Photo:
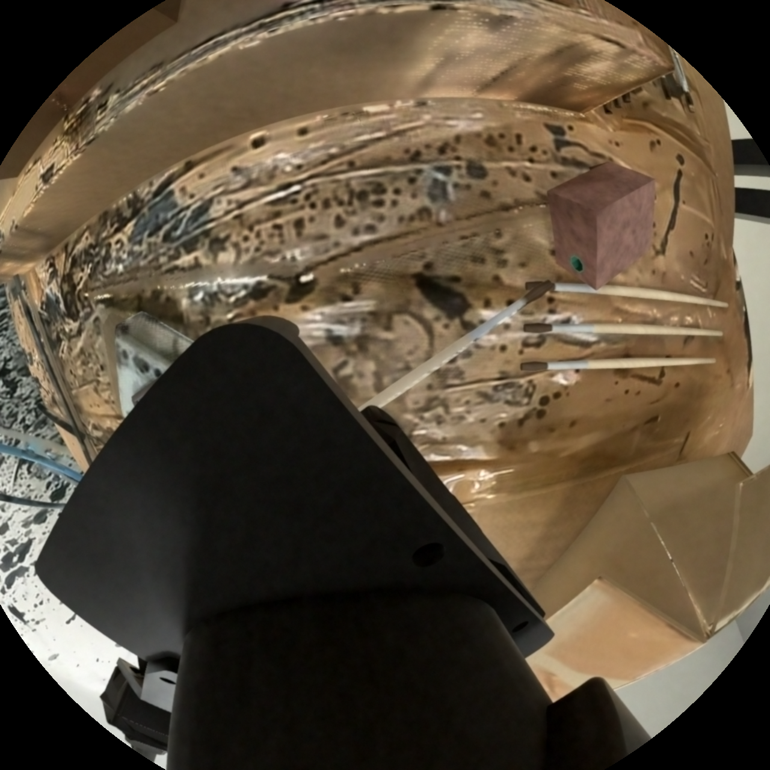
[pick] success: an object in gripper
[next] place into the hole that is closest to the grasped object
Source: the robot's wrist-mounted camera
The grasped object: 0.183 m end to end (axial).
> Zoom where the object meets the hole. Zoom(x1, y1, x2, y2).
zoom(500, 220, 600, 320)
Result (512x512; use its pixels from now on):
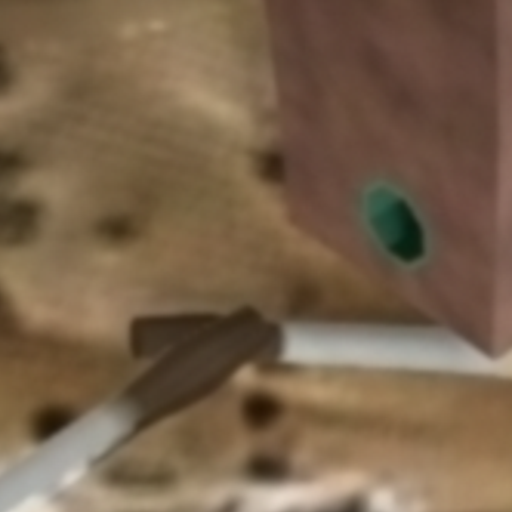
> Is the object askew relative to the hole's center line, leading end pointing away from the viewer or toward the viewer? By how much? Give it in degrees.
Away, 0.4 degrees
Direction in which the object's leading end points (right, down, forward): [0.82, -0.56, -0.12]
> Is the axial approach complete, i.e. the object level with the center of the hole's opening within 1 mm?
No
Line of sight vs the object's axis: 60.7 degrees
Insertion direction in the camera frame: [0.83, -0.55, -0.13]
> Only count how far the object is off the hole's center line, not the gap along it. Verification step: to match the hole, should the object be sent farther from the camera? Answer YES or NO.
NO
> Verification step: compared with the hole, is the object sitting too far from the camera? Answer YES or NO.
YES
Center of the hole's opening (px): (395, 225)
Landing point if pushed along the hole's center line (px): (352, 259)
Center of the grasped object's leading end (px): (255, 324)
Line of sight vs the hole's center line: 54.8 degrees
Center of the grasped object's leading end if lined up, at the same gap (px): (294, 293)
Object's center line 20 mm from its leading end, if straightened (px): (84, 439)
